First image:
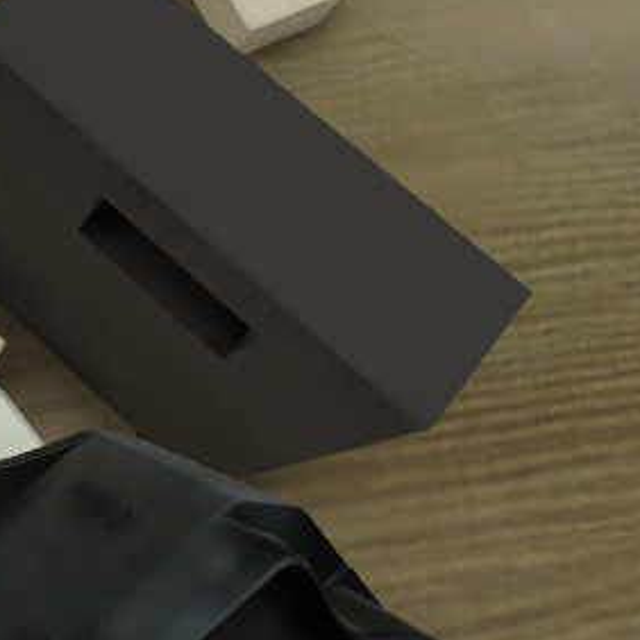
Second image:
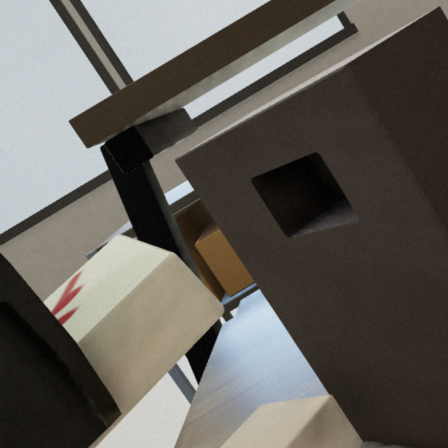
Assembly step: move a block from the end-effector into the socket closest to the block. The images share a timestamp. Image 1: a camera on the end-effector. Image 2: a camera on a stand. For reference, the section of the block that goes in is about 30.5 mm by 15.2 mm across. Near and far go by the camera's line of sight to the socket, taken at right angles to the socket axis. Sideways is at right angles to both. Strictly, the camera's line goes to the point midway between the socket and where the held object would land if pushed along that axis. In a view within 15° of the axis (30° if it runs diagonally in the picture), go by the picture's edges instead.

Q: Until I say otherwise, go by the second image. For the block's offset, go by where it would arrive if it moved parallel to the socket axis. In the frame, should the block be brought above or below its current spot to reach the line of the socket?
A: Below
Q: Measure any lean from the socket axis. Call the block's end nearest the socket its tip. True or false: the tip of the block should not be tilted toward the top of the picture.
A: True
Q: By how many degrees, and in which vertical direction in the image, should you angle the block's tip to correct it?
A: 10° down
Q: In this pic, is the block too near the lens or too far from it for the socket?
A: Too near
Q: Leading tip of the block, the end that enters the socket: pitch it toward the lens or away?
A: Away
